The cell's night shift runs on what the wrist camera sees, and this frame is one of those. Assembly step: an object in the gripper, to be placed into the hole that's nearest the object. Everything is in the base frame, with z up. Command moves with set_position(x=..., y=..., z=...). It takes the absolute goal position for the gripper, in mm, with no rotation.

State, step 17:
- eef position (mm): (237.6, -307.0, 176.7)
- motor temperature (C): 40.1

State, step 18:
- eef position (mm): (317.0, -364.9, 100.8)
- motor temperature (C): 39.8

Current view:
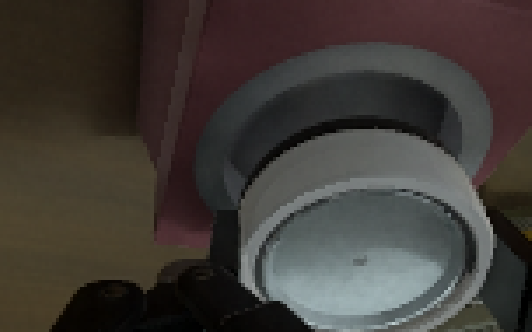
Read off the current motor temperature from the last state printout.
39.8 C
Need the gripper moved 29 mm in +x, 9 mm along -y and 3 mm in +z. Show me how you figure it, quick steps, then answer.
Now at (317.0, -364.9, 100.8)
Move by (29.0, -9.0, 3.0)
x: 317.0 + 29.0 = 346.0
y: -364.9 - 9.0 = -373.9
z: 100.8 + 3.0 = 103.8
Answer: set_position(x=346.0, y=-373.9, z=103.8)
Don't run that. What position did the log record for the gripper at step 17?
(237.6, -307.0, 176.7)
